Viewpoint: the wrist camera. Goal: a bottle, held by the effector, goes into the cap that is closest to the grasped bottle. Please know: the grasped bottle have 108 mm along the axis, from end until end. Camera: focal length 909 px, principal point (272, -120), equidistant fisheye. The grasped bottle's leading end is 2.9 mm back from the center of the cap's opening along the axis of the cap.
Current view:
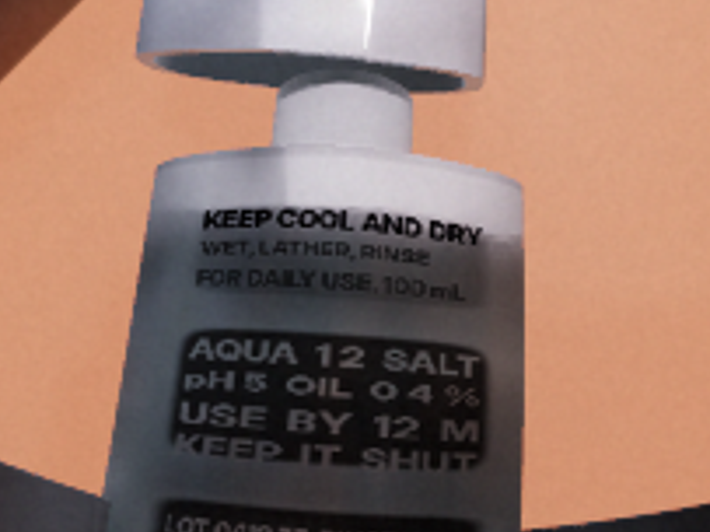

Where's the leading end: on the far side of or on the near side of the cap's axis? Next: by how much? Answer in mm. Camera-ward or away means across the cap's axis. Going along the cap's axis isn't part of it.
Hard to tell from this view: somewhere between 0.0 mm and 11.0 mm to the far side. I'd look again from closer, or from another side.
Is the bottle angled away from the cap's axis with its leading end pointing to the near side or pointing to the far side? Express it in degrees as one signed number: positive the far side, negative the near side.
+17
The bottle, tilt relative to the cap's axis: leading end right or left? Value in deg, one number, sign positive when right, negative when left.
0
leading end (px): (345, 100)
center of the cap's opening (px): (306, 73)
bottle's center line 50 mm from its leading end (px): (312, 492)
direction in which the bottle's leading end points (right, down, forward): [0.10, -0.77, 0.63]
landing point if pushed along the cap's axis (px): (347, 78)
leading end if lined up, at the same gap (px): (304, 95)
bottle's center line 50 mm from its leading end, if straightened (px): (308, 477)
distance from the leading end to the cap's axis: 5.5 mm
